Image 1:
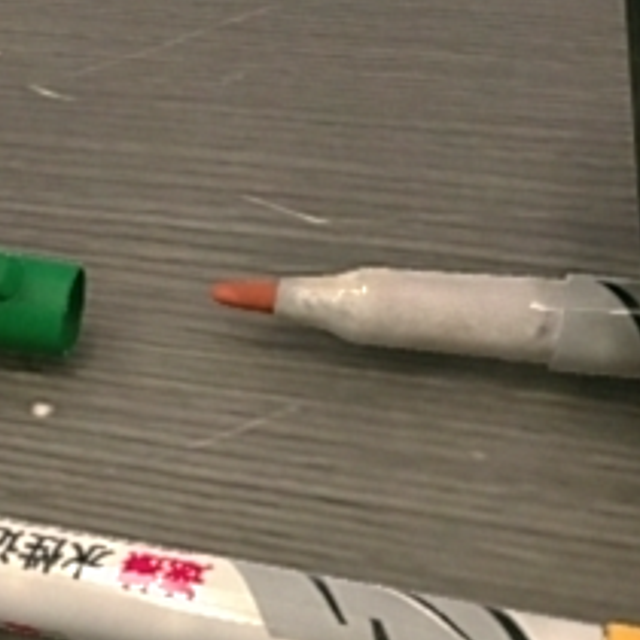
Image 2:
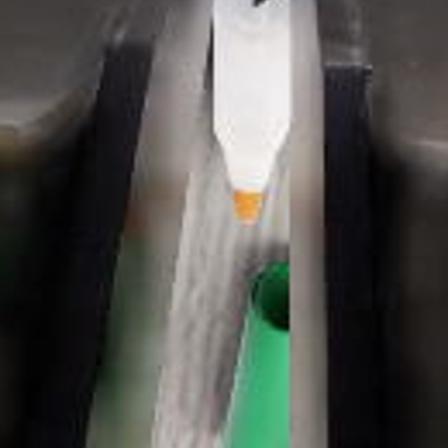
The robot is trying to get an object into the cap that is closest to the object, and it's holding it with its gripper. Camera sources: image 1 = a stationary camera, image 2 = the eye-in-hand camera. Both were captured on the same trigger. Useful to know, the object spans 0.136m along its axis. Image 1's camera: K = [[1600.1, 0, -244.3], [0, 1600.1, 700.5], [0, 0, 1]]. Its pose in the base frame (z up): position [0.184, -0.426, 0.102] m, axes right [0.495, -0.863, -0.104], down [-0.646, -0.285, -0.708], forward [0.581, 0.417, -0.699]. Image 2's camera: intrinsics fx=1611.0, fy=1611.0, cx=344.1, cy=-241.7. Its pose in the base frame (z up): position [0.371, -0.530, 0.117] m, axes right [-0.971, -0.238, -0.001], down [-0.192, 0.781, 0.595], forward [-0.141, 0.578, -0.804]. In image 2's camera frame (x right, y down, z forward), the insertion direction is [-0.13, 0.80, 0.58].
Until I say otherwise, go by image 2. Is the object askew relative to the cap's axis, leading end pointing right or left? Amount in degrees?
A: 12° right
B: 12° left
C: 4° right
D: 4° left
C

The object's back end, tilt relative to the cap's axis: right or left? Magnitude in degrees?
4° left

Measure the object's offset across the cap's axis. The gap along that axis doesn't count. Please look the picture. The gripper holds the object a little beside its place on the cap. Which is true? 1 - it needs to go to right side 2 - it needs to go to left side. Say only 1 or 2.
1

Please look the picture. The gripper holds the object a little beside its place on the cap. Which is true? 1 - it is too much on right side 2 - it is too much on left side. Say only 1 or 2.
2

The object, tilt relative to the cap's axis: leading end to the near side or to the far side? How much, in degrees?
1° to the far side

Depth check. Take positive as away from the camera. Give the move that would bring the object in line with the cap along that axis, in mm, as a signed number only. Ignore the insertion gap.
+1.1

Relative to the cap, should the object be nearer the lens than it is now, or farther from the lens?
Farther
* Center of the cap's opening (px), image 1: [74, 311]
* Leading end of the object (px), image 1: [211, 292]
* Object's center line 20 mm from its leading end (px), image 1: [396, 308]
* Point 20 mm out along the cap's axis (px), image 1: [252, 336]
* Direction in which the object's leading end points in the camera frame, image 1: [-0.93, -0.17, 0.32]
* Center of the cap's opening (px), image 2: [296, 296]
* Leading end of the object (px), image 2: [246, 219]
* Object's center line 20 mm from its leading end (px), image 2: [252, 99]
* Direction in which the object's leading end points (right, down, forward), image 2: [-0.07, 0.80, 0.60]
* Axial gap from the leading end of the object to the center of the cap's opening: 13.9 mm
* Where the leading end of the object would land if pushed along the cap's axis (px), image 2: [235, 294]
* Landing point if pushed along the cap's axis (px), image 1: [91, 277]

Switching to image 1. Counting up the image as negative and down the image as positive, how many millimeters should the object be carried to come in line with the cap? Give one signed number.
+4.1 mm

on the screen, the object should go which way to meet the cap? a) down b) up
a
